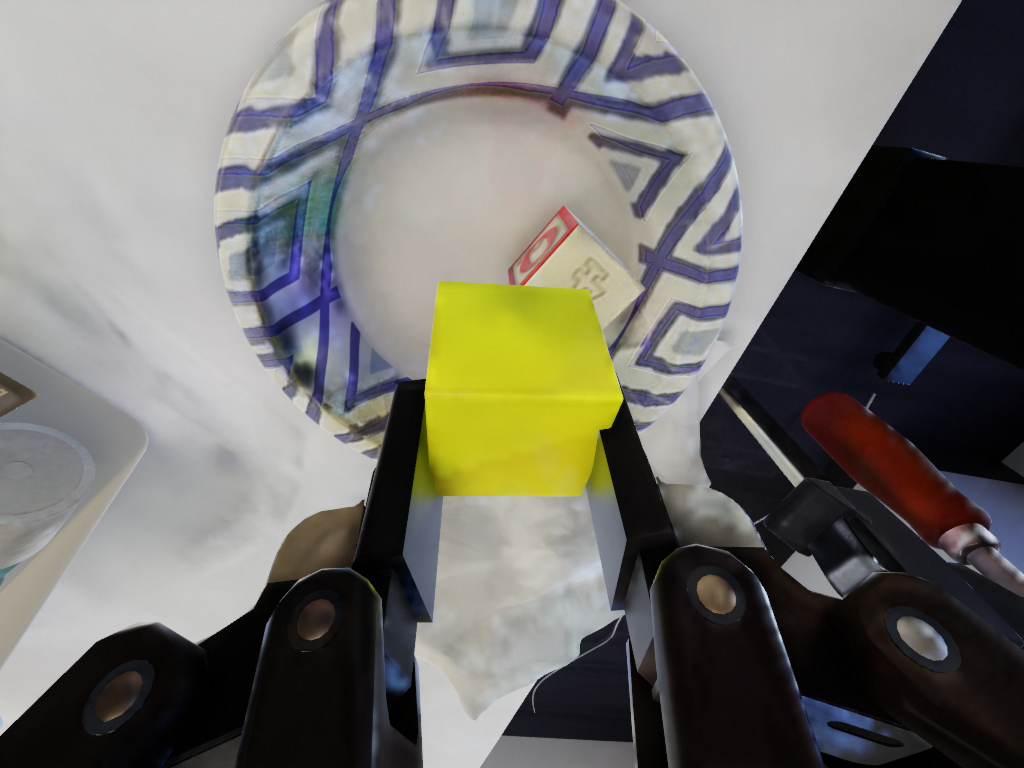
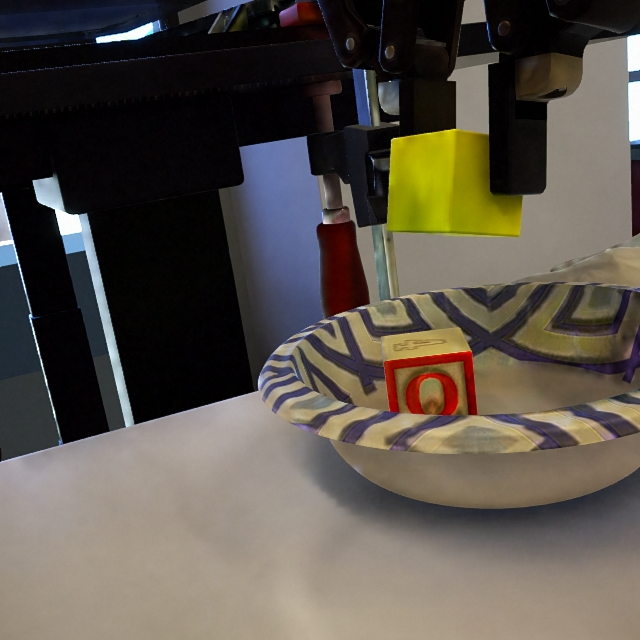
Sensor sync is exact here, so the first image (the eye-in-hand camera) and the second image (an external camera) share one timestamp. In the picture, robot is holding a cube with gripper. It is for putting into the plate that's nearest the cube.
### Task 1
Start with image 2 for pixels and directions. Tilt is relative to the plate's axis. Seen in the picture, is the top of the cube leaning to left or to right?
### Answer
right
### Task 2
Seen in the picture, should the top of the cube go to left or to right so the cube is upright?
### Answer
left
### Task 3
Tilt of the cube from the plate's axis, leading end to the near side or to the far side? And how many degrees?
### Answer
11 degrees to the near side
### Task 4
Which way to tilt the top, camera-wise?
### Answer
Toward the camera.
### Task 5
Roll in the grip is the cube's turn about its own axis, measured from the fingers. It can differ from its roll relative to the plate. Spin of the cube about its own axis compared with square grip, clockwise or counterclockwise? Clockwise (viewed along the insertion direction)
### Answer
clockwise
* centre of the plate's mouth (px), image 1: (486, 306)
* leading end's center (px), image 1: (508, 341)
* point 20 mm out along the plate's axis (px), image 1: (485, 336)
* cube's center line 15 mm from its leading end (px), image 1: (511, 392)
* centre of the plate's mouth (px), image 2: (487, 340)
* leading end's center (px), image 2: (452, 234)
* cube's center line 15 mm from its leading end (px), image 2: (454, 186)
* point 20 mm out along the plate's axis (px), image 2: (482, 280)
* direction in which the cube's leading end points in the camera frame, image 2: [-0.04, 0.99, 0.10]
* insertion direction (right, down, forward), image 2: [0.13, 0.96, 0.26]
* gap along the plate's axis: 36 mm
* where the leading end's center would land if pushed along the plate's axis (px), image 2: (461, 343)
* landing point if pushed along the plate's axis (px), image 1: (504, 285)
